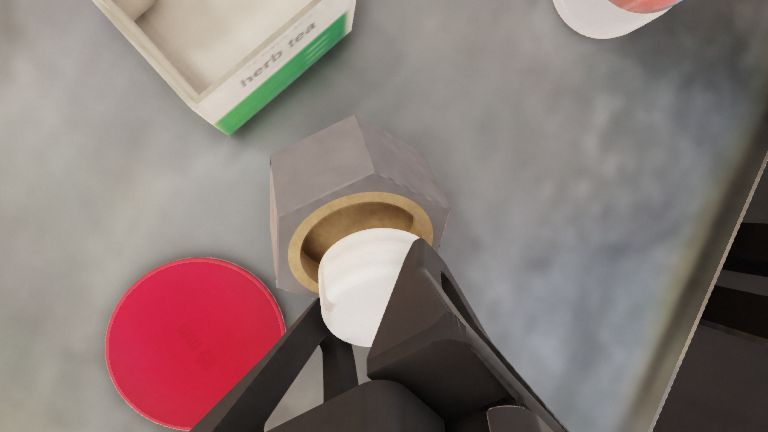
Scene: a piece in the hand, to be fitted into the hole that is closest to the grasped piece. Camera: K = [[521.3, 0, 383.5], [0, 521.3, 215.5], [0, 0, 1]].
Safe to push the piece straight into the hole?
No. Swing the piece's back end 8° right, pivoting on its leading end. Move the piece 3 mm left. Then slide it straight in.
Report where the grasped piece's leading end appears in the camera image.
(377, 268)
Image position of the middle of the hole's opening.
(362, 249)
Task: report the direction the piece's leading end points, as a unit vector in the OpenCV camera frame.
[-0.09, -0.66, 0.74]
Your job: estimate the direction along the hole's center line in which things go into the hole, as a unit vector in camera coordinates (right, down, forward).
[-0.23, -0.65, 0.72]
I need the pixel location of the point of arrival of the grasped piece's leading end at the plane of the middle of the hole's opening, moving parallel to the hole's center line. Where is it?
(371, 247)
